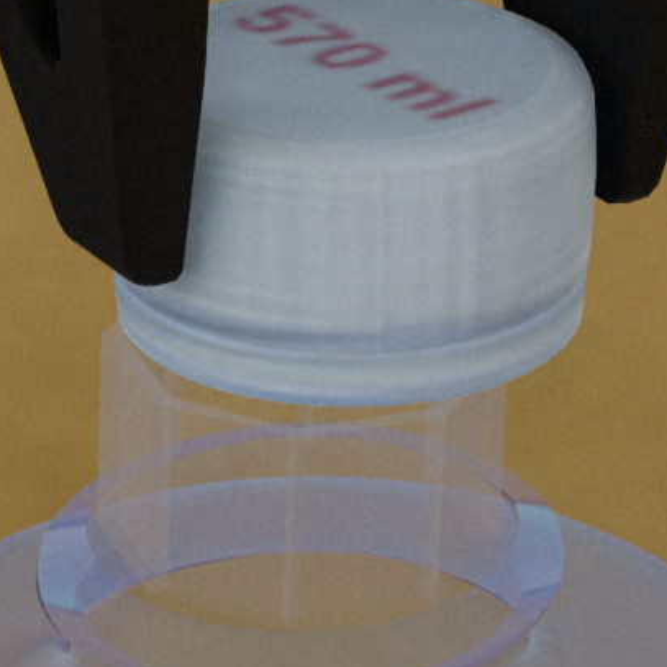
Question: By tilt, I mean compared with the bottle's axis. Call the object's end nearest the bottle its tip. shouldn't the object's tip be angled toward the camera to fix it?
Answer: no
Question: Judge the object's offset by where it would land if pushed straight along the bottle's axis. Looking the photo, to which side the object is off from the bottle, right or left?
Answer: Right
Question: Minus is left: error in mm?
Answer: 3 mm
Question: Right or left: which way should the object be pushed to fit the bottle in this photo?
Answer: It should be pushed to the left.
